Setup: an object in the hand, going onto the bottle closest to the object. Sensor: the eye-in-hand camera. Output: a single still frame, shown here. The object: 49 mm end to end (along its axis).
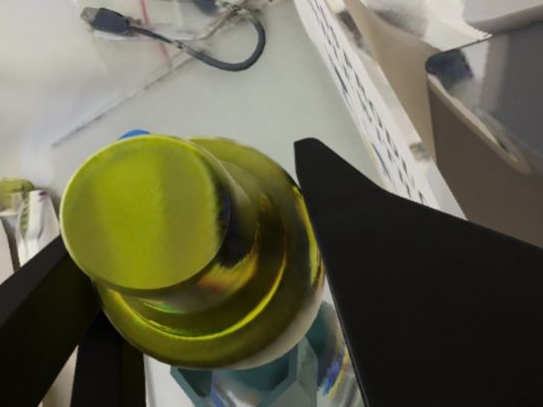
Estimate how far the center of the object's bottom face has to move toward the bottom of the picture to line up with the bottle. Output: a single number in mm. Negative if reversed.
4.7
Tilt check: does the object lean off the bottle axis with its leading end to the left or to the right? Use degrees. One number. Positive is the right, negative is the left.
-4
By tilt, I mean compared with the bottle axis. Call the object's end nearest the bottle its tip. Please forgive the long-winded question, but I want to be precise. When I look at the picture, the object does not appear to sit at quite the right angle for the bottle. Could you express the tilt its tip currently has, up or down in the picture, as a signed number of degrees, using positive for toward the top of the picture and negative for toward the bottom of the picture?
+15°
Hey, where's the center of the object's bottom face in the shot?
(227, 267)
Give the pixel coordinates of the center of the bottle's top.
(234, 349)
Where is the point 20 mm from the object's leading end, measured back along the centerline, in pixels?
(202, 251)
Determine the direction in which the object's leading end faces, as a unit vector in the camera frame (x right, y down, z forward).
[0.24, 0.27, 0.93]
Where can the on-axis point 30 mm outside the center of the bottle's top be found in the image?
(185, 294)
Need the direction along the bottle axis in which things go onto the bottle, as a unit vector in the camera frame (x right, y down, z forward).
[0.31, 0.49, 0.81]
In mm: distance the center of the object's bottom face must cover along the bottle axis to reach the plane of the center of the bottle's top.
26.3 mm
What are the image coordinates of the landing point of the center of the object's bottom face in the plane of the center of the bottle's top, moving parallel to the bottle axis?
(263, 320)
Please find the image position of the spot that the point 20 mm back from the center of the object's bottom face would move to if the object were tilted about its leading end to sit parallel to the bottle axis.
(190, 213)
